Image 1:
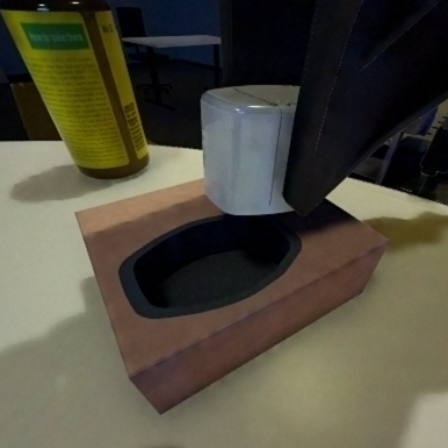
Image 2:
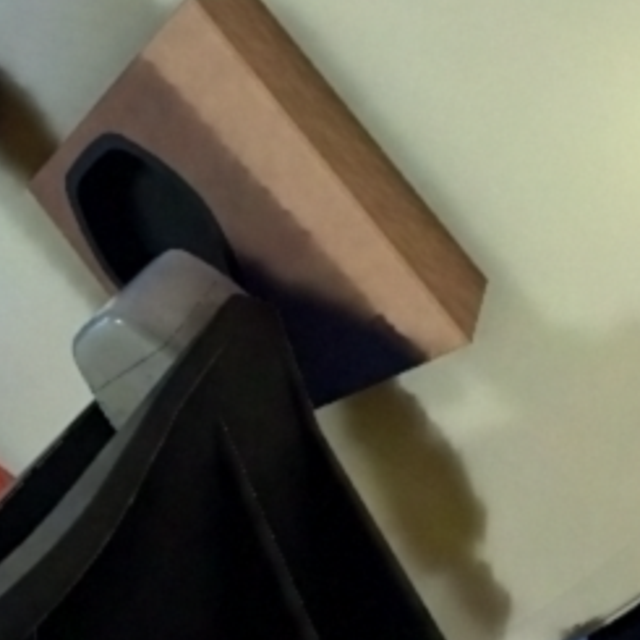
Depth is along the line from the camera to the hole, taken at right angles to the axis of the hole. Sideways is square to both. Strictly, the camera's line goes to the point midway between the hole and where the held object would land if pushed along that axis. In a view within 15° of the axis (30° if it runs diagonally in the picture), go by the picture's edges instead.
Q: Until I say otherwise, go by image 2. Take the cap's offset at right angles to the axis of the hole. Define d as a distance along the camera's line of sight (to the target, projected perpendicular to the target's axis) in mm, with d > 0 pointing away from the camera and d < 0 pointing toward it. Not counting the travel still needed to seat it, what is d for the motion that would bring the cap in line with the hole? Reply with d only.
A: 5.9
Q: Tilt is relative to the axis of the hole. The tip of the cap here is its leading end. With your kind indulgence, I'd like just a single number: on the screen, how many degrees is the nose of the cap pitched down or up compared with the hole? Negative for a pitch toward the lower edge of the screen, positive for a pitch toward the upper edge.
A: +4°
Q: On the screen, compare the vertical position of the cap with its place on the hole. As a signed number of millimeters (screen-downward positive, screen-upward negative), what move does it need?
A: -27.1 mm
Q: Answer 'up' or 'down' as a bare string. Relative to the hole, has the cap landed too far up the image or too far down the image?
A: down
